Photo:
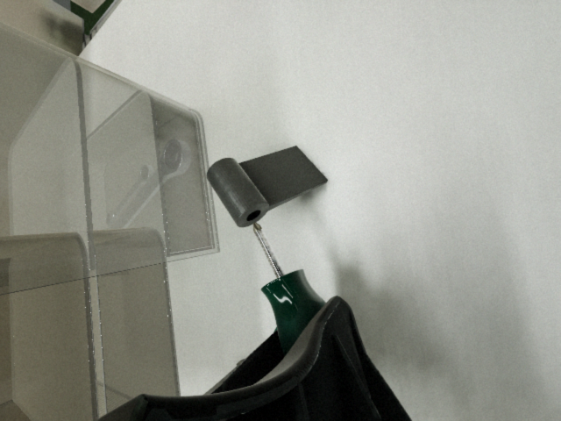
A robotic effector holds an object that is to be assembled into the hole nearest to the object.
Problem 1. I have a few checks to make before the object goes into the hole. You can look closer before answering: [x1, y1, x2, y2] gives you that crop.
[210, 180, 310, 280]
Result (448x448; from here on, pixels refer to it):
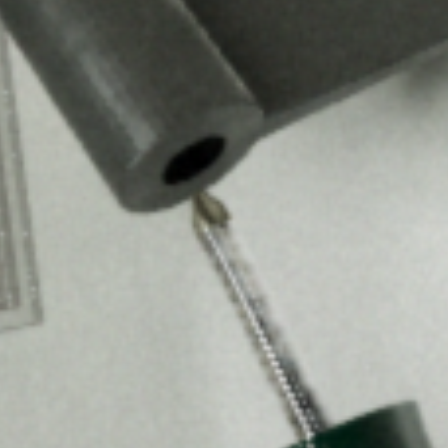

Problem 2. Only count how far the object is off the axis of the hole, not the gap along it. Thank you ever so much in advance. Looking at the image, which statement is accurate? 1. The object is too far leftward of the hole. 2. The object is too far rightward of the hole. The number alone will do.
1

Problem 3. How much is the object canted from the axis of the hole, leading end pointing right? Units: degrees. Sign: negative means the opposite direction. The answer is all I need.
8

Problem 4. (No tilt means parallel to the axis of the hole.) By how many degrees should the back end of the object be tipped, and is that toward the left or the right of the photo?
8°, toward the right.

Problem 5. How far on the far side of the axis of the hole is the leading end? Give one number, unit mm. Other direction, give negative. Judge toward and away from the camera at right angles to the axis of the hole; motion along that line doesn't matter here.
6.0

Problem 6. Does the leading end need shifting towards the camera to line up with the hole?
yes
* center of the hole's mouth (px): (193, 160)
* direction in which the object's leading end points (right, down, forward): [-0.45, -0.82, 0.34]
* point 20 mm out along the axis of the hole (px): (269, 269)
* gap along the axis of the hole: 2.2 mm
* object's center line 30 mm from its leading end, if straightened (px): (309, 358)
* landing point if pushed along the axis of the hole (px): (189, 182)
